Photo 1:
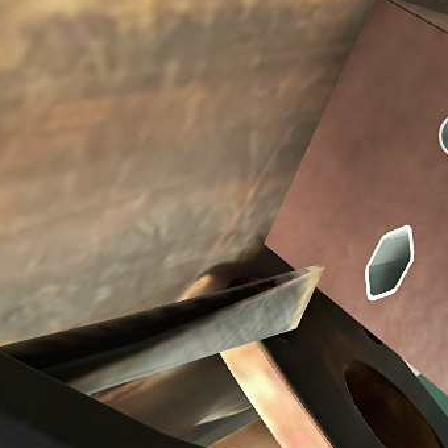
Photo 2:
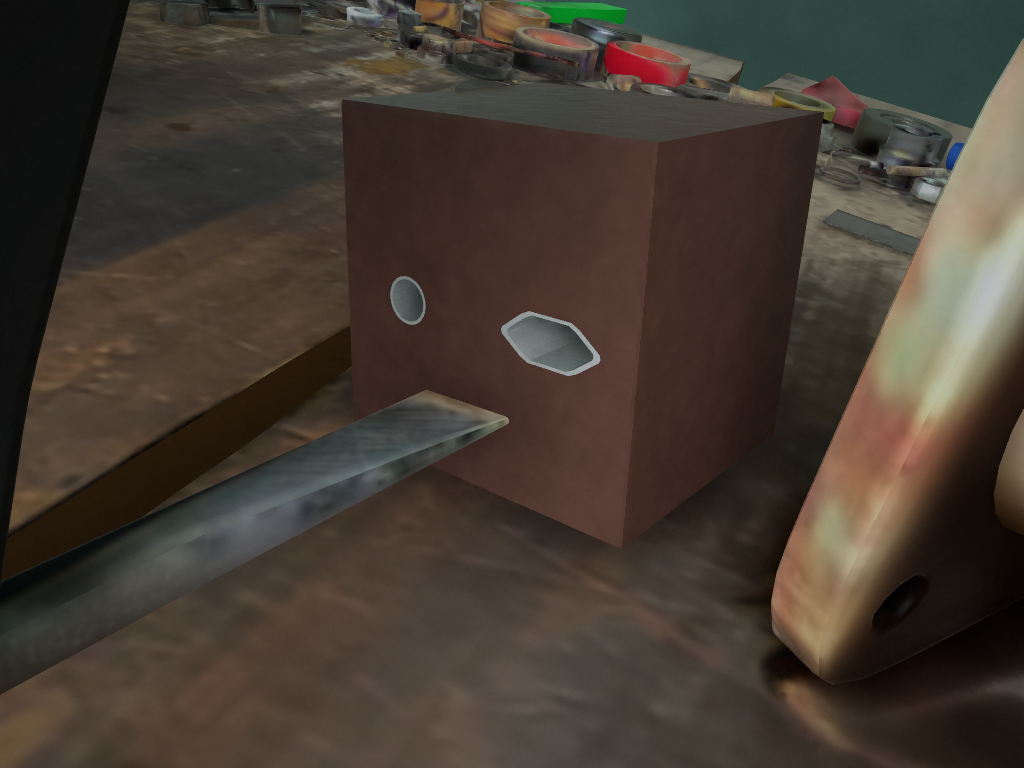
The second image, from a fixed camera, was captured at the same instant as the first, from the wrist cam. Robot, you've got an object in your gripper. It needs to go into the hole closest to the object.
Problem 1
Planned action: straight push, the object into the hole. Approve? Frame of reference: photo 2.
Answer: Not yet. Move the object 0.4 cm toward the top of the picture and 0.3 cm further from the camera. Then slide it straight in.

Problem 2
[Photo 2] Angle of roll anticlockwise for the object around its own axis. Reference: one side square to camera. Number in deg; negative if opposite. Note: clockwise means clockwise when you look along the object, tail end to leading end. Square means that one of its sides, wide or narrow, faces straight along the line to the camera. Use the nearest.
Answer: -35
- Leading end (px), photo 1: [308, 296]
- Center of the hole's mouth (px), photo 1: [389, 263]
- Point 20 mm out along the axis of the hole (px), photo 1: [341, 276]
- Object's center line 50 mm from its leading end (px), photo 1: [109, 353]
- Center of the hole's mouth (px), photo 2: [548, 343]
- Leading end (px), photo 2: [465, 406]
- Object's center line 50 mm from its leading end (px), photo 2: [166, 554]
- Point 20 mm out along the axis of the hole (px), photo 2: [471, 375]
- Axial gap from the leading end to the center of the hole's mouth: 2.7 cm
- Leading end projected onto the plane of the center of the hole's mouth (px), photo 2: [571, 358]
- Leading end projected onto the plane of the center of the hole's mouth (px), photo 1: [375, 277]

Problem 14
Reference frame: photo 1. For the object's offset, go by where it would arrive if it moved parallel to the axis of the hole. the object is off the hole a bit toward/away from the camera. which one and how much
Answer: away, 5 mm

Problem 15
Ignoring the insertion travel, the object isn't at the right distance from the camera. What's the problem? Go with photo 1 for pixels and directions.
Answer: It's too far from the camera.
